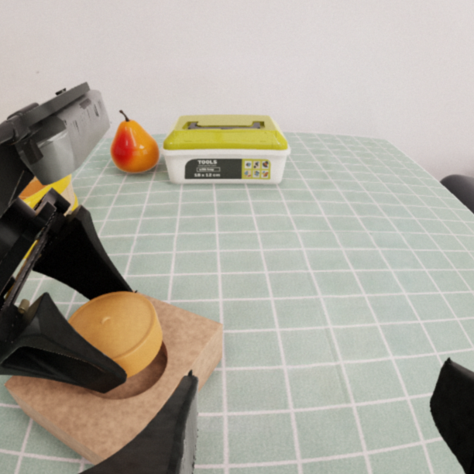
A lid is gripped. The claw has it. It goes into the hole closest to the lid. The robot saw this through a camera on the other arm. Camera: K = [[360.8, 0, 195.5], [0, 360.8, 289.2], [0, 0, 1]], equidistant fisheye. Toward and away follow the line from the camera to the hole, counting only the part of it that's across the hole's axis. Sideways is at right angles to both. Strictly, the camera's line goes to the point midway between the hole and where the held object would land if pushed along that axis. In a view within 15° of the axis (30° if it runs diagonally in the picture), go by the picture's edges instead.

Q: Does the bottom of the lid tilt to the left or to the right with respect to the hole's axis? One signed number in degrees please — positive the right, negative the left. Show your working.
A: Bottom at [116, 343]
20 mm back along its center line: [106, 321]
If it were straight, that would be at [109, 321]
The difference has a component of 3.6 px to the left
At about 1.63 px/mm, that's 3.6 / 1.63 = 2.2 mm
Its top leans asin(2.2 / 20) = 6° that way, so its bottom points to the right
So: 6
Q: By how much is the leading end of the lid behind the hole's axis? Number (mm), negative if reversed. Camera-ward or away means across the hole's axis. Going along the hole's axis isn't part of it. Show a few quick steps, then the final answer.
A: Bottom at [116, 343], hole at [120, 359]
Gap along the axis ≈ 11.8 mm
Pushed straight in, it lands at [119, 354]
Its miss has a component of 4.8 px away from the viewer
Scale that way ≈ 1.14 px/mm
Offset = 4.8 / 1.14 = 4.2 mm
So: 4.2
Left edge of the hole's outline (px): [75, 372]
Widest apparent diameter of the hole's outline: 94 px
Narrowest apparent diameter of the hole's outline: 72 px
